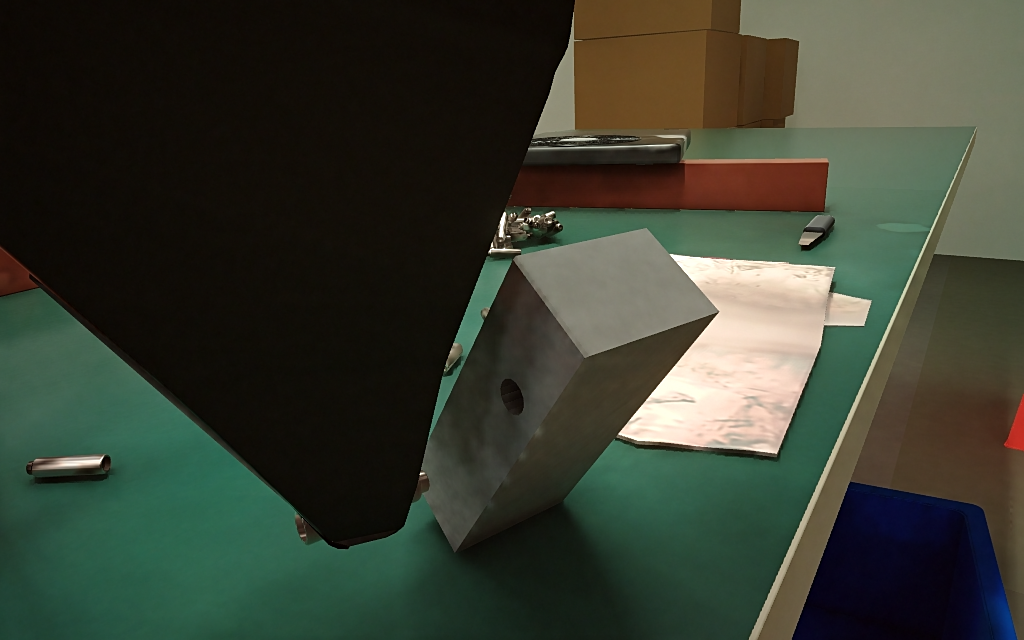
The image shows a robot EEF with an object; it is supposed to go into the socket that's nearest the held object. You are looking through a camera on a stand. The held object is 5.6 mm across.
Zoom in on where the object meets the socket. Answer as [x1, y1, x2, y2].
[310, 320, 620, 630]
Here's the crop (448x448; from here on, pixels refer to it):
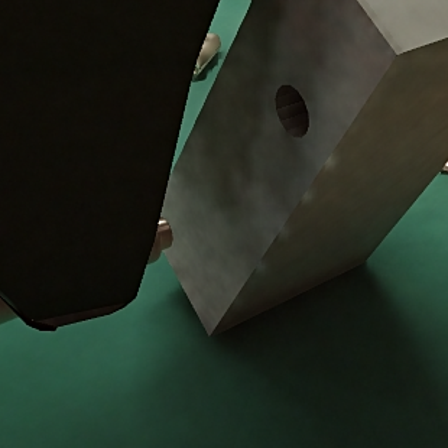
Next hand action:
Move the object 7.8 mm up in the image and 4.5 mm closer to the camera. Then slide it straight in.
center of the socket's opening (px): (291, 111)
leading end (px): (166, 231)
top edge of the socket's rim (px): (282, 85)
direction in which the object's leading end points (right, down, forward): [0.81, -0.22, 0.55]
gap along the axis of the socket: 18.7 mm
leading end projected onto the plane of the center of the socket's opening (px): (296, 178)
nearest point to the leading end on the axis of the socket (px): (158, 158)
